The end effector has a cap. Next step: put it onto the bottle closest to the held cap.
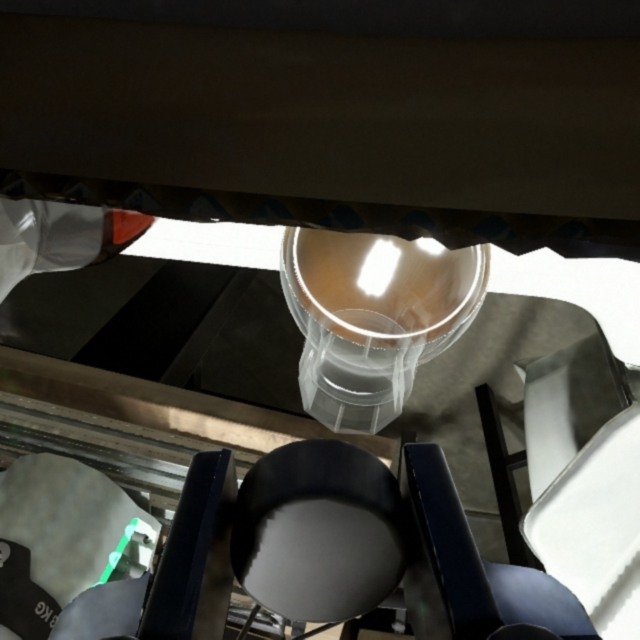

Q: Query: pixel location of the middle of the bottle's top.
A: x=349, y=396
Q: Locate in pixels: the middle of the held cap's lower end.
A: x=319, y=506
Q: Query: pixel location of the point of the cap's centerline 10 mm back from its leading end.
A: x=319, y=548
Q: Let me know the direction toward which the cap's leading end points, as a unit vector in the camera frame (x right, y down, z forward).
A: [0.00, -0.40, 0.92]
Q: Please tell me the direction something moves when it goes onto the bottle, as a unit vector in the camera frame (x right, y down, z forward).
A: [0.20, -0.53, 0.82]
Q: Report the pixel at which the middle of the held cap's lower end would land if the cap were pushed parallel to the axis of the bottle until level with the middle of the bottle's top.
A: x=347, y=394
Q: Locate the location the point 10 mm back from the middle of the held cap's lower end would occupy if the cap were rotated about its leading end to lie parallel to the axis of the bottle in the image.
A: x=307, y=554
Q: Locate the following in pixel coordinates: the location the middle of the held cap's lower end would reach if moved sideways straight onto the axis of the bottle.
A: x=321, y=508
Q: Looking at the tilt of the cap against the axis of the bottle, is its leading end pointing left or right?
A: left
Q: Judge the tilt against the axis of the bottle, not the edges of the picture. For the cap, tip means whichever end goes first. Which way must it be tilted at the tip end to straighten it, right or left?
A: right
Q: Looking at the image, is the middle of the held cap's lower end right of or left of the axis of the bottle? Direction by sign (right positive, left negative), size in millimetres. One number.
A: -0.4
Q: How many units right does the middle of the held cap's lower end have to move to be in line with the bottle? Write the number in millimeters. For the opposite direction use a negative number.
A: 0.4
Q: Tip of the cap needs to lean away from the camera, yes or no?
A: No
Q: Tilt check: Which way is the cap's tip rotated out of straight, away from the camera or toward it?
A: The tip is rotated 11° away from the camera.
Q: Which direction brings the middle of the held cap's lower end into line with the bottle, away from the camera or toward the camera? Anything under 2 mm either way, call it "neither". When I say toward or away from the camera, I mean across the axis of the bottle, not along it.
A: neither
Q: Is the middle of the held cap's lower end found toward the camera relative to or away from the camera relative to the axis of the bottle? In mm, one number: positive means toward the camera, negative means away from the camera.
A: 0.3
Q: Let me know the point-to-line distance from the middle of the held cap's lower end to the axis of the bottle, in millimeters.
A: 0.5 mm
